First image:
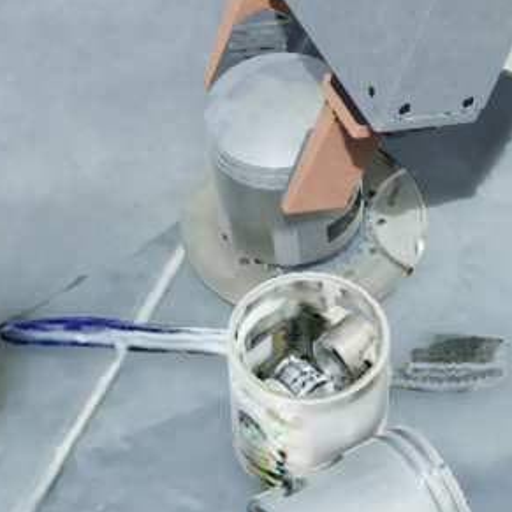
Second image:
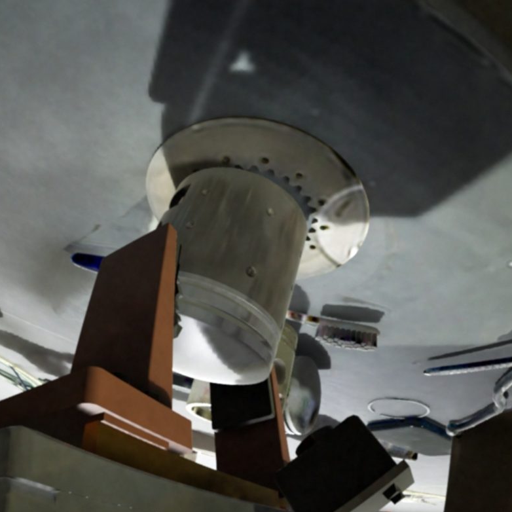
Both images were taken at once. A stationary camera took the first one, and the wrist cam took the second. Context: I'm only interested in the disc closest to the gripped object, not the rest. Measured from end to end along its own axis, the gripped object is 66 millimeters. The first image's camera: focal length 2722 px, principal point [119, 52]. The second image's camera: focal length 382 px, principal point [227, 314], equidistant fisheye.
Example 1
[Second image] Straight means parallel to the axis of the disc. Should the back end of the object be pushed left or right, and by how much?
Right, 3°

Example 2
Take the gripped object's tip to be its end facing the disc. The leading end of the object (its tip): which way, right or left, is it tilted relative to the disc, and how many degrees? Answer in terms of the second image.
Right, 3°

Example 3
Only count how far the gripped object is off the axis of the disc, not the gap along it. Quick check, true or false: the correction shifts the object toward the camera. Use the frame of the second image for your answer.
False

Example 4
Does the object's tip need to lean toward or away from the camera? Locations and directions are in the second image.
It needs to lean away from the camera.
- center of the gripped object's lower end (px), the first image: [290, 207]
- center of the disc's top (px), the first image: [302, 221]
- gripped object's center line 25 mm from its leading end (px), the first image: [285, 167]
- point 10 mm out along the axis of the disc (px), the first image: [302, 205]
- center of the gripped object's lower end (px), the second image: [239, 220]
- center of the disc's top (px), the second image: [253, 215]
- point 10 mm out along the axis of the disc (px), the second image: [248, 232]
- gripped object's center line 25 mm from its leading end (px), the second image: [220, 268]
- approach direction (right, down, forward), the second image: [0.24, -0.86, 0.45]
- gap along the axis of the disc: 6 mm
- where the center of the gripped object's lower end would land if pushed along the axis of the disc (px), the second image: [242, 209]
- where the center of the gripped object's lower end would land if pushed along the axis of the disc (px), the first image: [290, 217]

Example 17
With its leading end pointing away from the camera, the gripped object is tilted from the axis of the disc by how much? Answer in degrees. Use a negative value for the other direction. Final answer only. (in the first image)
1
